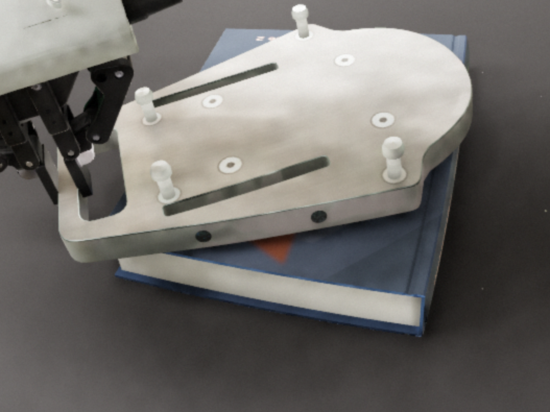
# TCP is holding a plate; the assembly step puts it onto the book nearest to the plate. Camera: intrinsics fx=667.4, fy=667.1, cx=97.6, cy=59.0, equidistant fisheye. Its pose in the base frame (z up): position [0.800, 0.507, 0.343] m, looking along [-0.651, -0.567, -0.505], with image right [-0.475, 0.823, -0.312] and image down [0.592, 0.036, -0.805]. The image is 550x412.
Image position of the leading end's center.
[270, 144]
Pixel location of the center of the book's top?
[288, 127]
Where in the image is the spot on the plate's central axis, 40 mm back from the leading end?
[259, 96]
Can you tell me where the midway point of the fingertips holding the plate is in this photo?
[72, 189]
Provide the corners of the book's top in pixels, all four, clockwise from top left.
[225, 28], [439, 33], [384, 289], [94, 236]
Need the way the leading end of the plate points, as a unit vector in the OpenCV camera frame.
[0.31, 0.81, 0.49]
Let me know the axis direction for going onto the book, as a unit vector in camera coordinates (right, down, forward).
[0.31, 0.81, 0.50]
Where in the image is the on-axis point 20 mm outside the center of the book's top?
[283, 105]
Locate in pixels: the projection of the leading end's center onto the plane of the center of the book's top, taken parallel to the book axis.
[270, 148]
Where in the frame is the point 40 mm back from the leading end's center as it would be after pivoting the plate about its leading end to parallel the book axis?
[259, 97]
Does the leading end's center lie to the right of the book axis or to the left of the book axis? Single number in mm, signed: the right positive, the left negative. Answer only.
-14.1
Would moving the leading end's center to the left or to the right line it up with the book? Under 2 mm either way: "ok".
Right
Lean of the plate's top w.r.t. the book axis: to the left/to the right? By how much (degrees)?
Right, 0.1°
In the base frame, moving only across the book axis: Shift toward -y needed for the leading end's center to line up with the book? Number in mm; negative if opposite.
-5.8
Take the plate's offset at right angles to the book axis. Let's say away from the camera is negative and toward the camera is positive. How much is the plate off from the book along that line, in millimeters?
+16.7 mm
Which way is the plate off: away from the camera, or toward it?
toward
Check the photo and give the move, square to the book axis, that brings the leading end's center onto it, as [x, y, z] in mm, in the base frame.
[-21.1, 5.8, 0.0]
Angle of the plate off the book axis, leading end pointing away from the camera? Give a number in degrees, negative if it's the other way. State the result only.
-0.8
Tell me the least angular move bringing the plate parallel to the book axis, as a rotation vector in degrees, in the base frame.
[0, 1, 0]
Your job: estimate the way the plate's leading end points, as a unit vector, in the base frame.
[0.01, 0.00, -1.00]
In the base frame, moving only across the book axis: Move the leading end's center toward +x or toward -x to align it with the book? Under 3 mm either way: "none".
-x
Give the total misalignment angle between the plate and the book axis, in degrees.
0.8°
